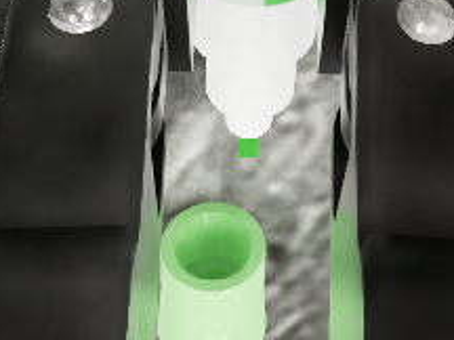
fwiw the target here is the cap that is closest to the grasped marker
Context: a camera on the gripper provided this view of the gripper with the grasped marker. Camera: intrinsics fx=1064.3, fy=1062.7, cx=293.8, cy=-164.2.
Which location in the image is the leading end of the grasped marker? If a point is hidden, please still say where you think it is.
[247, 150]

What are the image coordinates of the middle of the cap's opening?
[213, 245]

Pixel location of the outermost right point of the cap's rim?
[252, 245]

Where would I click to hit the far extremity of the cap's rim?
[214, 211]

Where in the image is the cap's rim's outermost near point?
[211, 280]

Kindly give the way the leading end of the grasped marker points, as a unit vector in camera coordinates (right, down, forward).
[-0.05, 0.84, 0.54]

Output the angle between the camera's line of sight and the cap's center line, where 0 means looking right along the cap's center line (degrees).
35.8°

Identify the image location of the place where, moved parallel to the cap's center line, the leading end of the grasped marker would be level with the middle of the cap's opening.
[242, 271]

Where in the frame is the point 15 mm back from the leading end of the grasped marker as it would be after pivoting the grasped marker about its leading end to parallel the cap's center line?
[250, 76]

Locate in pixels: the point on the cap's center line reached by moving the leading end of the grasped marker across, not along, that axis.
[215, 123]

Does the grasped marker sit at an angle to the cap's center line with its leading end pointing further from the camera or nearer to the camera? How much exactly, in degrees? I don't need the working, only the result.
nearer, 0.1°

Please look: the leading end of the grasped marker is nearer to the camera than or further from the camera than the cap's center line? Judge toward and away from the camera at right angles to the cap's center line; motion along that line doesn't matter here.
nearer

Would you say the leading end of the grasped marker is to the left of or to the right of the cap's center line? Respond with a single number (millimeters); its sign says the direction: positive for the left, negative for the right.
-4.9

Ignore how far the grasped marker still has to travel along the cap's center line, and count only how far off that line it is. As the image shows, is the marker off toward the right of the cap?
Yes

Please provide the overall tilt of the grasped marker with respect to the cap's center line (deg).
0.1°
